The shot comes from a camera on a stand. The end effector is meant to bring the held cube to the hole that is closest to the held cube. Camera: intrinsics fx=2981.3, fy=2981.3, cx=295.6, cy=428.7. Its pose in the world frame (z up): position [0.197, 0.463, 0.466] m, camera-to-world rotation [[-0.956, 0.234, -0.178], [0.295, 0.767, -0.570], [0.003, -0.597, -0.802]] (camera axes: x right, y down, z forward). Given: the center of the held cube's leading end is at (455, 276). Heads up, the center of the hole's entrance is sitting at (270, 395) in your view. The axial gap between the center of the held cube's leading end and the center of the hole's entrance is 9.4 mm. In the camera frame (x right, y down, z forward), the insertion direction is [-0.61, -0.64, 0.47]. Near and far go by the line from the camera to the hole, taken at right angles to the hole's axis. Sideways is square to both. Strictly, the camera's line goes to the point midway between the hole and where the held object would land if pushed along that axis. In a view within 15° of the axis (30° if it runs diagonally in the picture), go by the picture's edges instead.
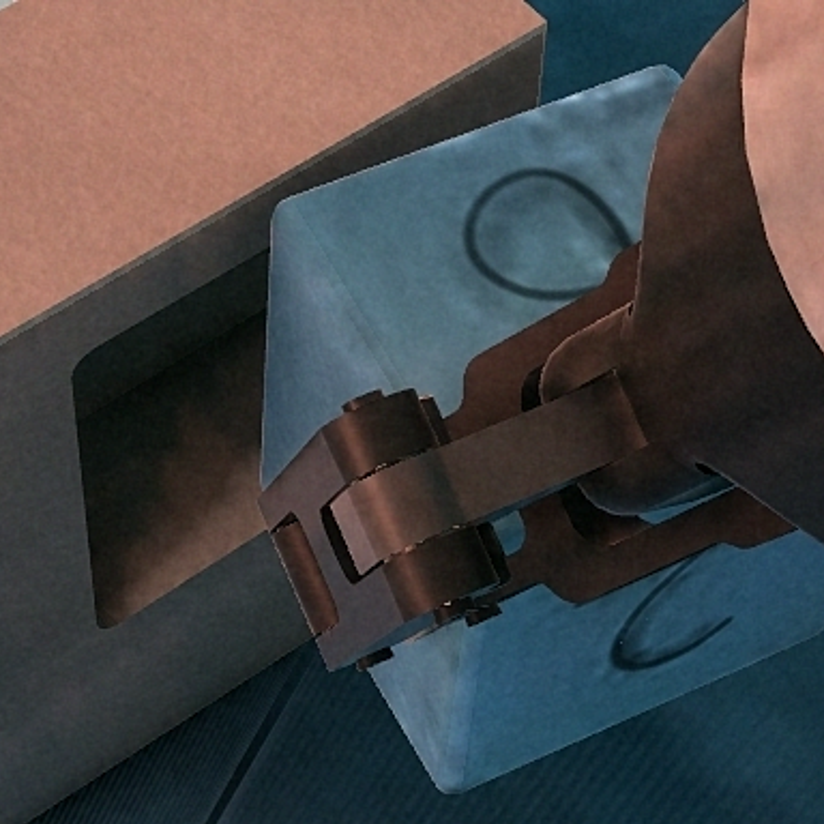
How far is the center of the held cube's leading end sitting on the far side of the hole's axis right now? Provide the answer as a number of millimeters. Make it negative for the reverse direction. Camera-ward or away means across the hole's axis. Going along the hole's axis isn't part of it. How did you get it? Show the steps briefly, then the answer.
Leading end at (455, 276), hole at (270, 395)
Gap along the axis ≈ 9.4 mm
Pushed straight in, it lands at (418, 240)
Its miss has a component of 5.0 px closer to the camera
Scale that way ≈ 3.01 px/mm
Offset = 5.0 / 3.01 = 1.7 mm
Answer: -1.7
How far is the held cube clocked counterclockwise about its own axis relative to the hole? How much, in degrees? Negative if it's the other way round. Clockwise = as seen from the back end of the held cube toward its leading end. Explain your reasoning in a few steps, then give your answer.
Across its leading end, its midline runs from (261, 350) to (641, 205)
Matched to the hole, that would run from (261, 354) to (641, 201)
So it's rolled about 2° clockwise
Answer: -2
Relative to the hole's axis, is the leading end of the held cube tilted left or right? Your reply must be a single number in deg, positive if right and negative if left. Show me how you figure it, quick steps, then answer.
Leading end at (455, 276)
50 mm back along its center line: (616, 508)
If it were straight, that would be at (665, 478)
The difference has a component of 55.9 px left
At about 6.64 px/mm, that's 55.9 / 6.64 = 8.4 mm
Its back end leans asin(8.4 / 50) = 10° that way, so its leading end points right
Answer: 10
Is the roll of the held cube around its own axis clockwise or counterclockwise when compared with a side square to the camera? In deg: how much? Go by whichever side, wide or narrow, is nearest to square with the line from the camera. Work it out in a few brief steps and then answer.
Across its leading end, its midline runs from (261, 350) to (641, 205)
Square to the camera, that would run from (277, 400) to (635, 151)
So it's rolled about 25° clockwise
Answer: 25° clockwise
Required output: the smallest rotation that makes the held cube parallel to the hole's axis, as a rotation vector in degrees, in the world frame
[1, 0, 10]
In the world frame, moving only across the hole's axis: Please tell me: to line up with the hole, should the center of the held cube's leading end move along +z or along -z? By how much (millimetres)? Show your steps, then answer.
Move right ≈ -34.5 mm, along [-0.84, -0.31, 0.45]
Move farther from the camera ≈ 1.7 mm, along [-0.43, -0.16, -0.89]
z: -34.5 × 0.45 + 1.7 × -0.89 = -17.0 mm
Answer: 17.0 mm -z
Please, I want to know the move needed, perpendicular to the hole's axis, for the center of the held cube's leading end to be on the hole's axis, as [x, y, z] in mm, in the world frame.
[28.1, 10.5, -17.1]
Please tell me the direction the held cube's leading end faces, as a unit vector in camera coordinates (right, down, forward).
[-0.46, -0.72, 0.52]
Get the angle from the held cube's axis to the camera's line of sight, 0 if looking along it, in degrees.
58
